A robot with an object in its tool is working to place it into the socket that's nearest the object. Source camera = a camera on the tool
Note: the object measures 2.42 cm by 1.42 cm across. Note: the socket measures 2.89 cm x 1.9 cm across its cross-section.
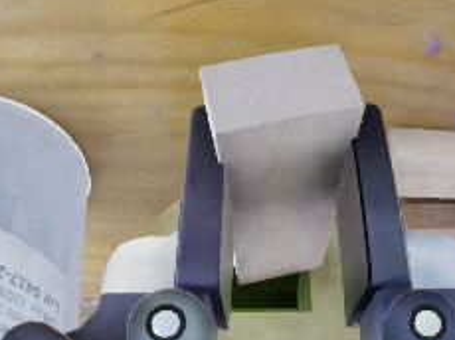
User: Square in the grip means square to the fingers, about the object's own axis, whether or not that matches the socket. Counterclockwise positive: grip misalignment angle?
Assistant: +12.9°

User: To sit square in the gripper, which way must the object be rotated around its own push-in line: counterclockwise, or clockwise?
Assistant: It must be rotated clockwise, by 12.9 degrees.

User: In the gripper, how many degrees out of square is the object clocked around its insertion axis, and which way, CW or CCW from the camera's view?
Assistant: 12.9° CCW

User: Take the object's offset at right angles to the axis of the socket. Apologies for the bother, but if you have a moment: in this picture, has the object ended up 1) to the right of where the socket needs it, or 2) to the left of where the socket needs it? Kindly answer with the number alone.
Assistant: 1

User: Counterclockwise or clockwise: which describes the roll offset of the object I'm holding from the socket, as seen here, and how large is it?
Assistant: Counterclockwise, 12.4°.

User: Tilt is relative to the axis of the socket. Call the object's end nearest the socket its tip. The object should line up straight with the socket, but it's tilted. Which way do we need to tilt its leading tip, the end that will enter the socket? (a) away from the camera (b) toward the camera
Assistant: b

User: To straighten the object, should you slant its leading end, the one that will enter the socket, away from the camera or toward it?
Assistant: toward
